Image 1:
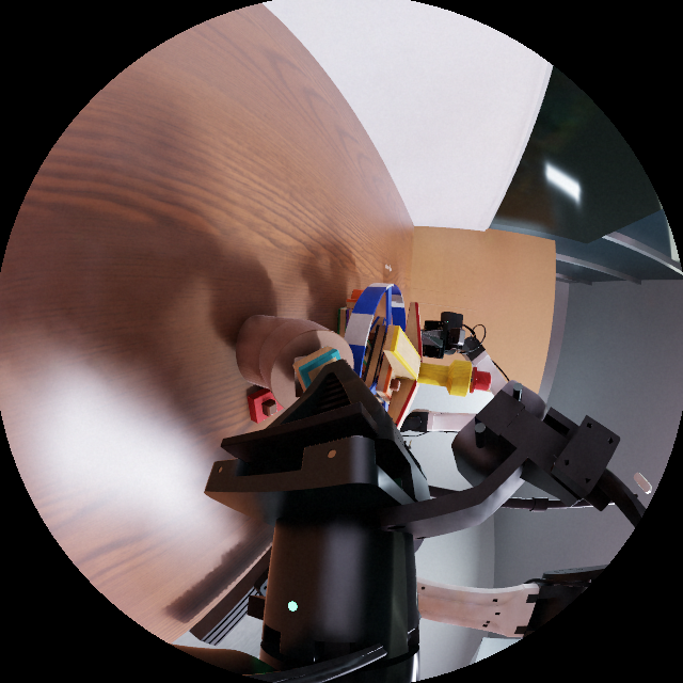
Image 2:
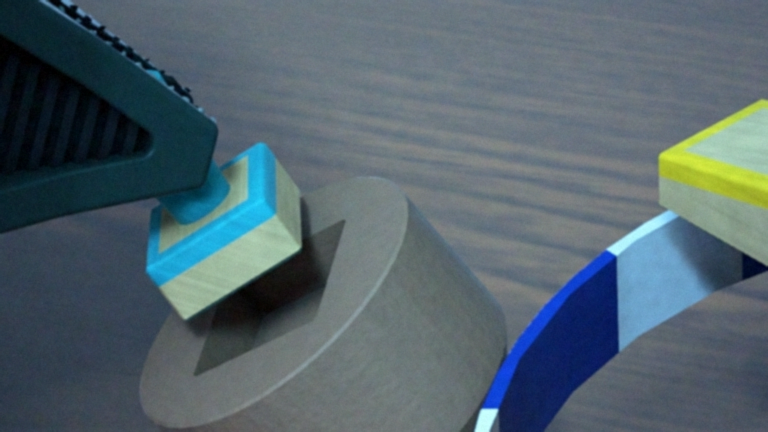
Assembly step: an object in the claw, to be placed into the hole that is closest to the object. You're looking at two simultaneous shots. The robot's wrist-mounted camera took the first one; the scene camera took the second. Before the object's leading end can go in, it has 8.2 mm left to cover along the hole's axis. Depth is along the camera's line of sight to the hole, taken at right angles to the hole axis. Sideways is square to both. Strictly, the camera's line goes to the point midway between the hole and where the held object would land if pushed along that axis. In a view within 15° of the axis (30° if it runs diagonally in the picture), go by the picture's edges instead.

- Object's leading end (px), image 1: [316, 371]
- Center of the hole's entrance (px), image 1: [315, 374]
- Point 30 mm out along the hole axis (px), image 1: [333, 391]
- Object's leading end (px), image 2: [244, 257]
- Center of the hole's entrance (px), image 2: [270, 297]
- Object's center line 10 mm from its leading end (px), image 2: [218, 223]
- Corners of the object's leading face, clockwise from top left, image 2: [187, 262], [302, 191], [304, 251], [184, 325]
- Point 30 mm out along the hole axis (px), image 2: [184, 204]
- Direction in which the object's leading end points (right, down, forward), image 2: [0.55, 0.75, 0.38]
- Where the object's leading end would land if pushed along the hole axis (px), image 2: [267, 282]
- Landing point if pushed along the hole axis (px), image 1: [312, 367]

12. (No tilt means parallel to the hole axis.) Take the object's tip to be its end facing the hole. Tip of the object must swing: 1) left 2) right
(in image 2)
2

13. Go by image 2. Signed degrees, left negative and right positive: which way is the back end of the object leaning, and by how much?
+5°

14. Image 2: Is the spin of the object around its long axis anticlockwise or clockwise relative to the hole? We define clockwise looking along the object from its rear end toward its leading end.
Anticlockwise

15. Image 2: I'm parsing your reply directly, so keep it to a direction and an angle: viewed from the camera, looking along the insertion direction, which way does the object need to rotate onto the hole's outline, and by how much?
clockwise 18°

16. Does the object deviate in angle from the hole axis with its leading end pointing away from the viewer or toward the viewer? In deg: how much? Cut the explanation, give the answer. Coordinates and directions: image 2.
2° toward

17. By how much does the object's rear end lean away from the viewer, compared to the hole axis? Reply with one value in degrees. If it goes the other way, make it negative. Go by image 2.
2

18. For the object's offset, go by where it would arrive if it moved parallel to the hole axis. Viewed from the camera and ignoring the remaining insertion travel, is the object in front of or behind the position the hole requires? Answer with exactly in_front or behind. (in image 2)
behind

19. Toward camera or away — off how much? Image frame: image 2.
7.2 mm away from the camera.
